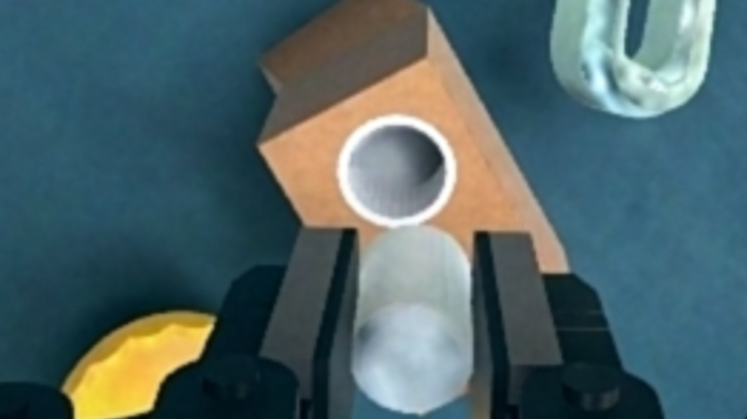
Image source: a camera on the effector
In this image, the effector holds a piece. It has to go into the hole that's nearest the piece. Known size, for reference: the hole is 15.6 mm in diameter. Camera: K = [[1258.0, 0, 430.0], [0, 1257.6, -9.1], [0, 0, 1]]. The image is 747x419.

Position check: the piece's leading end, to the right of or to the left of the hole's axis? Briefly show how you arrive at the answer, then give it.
Leading end at (414, 270), hole at (396, 171)
Gap along the axis ≈ 33.1 mm
Pushed straight in, it lands at (417, 182)
Its miss has a component of 21.3 px right
Scale that way ≈ 6.34 px/mm
Offset = 21.3 / 6.34 = 3.4 mm
So: Right
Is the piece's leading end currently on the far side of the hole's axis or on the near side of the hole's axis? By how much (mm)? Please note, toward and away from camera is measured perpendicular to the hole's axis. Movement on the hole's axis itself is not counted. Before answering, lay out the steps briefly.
Leading end at (414, 270), hole at (396, 171)
Gap along the axis ≈ 33.1 mm
Pushed straight in, it lands at (417, 182)
Its miss has a component of 9.6 px to the far side
Scale that way ≈ 6.02 px/mm
Offset = 9.6 / 6.02 = 1.6 mm
So: 1.6 mm to the far side
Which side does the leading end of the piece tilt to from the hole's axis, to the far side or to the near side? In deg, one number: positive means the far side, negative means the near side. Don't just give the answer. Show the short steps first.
If it were straight, the piece would be seen about 24° from end-on
It's seen about 30° from end-on
Its back end leans 30 - 24 = 6° to the far side, so its leading end points to the near side
So: -6
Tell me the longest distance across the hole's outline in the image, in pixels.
99
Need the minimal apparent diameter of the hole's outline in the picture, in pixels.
94
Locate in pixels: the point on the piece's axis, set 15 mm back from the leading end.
(412, 333)
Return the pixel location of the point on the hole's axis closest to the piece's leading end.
(389, 257)
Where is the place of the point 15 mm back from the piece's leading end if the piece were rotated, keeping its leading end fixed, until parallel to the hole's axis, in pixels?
(412, 321)
